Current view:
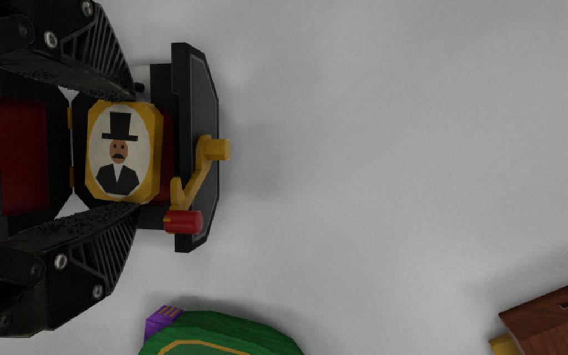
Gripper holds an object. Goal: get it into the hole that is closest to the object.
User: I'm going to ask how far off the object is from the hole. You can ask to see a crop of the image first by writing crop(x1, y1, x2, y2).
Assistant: crop(30, 20, 260, 250)
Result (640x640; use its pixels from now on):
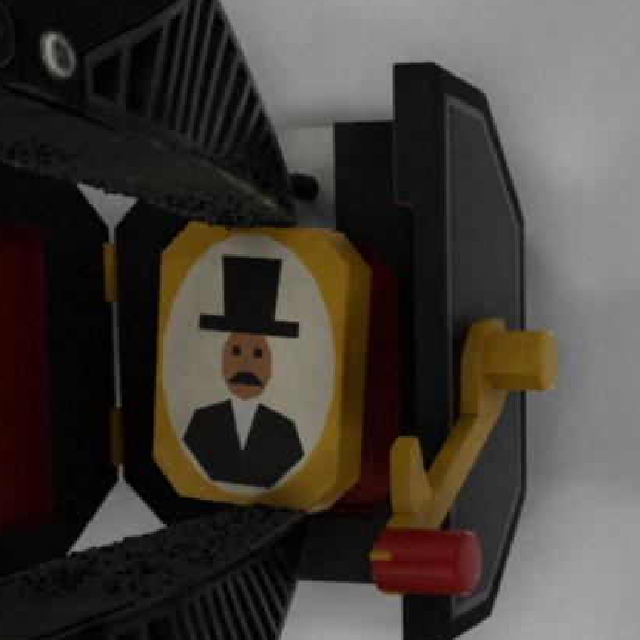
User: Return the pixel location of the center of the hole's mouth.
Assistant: (297, 378)
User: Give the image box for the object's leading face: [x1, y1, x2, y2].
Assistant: [178, 223, 375, 513]
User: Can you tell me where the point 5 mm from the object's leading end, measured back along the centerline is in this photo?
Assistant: (254, 366)
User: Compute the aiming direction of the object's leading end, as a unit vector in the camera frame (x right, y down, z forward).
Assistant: [0.28, -0.06, 0.96]
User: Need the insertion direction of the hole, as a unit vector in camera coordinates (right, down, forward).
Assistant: [0.20, -0.08, 0.98]
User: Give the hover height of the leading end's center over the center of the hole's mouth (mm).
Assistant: 8.2 mm
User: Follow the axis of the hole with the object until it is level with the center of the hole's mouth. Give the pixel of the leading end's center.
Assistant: (299, 365)
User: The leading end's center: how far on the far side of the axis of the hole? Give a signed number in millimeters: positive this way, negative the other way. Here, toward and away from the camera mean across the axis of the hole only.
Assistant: -0.5
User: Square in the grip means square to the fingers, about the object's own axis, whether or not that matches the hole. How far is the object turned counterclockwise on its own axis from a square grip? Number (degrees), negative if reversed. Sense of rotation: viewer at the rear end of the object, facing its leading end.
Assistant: -5.8
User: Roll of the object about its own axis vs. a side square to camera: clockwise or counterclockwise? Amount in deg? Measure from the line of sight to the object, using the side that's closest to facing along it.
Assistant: Clockwise, 5.0 deg
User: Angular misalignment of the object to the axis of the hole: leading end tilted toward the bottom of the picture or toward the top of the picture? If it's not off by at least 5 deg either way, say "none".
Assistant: none
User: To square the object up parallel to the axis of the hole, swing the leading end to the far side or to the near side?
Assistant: Far side
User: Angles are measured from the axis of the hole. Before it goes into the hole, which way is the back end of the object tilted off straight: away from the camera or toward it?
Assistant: The back end is tilted 4.4° away from the camera.
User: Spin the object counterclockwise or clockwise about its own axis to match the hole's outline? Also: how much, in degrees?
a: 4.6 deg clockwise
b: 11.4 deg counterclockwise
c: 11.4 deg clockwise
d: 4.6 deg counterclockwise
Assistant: d
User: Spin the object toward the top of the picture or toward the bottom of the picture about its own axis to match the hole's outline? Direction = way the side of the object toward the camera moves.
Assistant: Up
